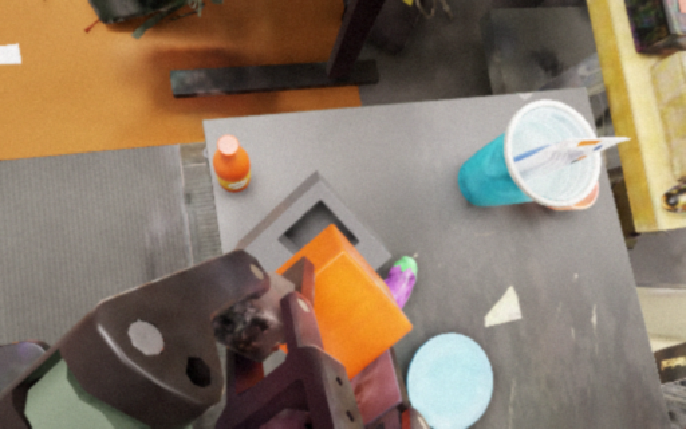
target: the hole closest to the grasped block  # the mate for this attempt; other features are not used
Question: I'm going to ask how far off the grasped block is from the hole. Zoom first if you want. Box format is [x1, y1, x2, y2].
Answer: [160, 100, 440, 380]
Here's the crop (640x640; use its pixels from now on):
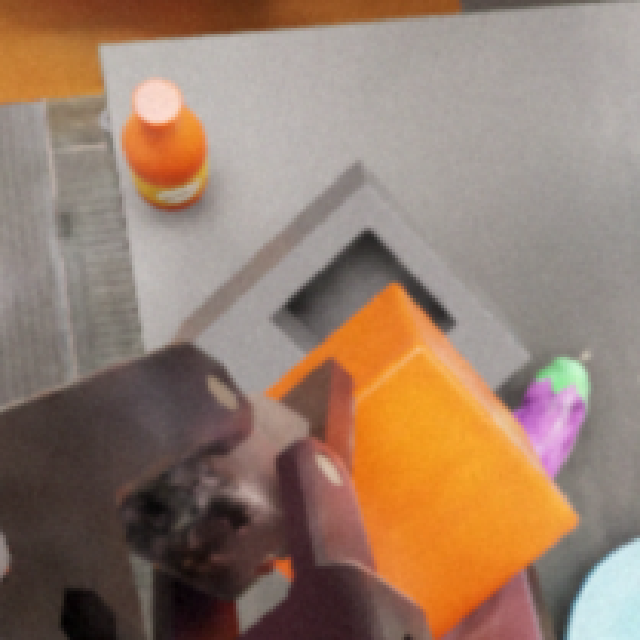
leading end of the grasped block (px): (384, 421)
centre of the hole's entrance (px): (365, 320)
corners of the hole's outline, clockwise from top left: (268, 318), (367, 226), (459, 322), (362, 409)
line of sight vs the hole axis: 19 degrees
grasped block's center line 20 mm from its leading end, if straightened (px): (391, 464)
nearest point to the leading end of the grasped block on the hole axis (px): (391, 482)
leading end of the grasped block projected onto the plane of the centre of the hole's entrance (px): (360, 278)
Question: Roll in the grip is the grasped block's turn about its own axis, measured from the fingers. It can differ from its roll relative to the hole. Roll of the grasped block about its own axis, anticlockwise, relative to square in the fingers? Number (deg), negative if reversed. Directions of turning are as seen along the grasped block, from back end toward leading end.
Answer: -1
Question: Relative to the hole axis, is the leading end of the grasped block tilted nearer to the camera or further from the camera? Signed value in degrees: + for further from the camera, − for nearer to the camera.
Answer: 3
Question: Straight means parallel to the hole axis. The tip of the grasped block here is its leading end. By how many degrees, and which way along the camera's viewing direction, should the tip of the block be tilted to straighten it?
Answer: 3° toward the camera
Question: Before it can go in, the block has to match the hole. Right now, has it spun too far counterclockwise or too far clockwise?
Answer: clockwise
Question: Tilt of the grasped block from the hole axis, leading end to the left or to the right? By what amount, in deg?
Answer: 1 degree left
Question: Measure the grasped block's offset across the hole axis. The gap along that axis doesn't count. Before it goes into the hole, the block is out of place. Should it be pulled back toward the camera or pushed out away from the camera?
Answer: Pushed out
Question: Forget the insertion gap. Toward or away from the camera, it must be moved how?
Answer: Away from the camera
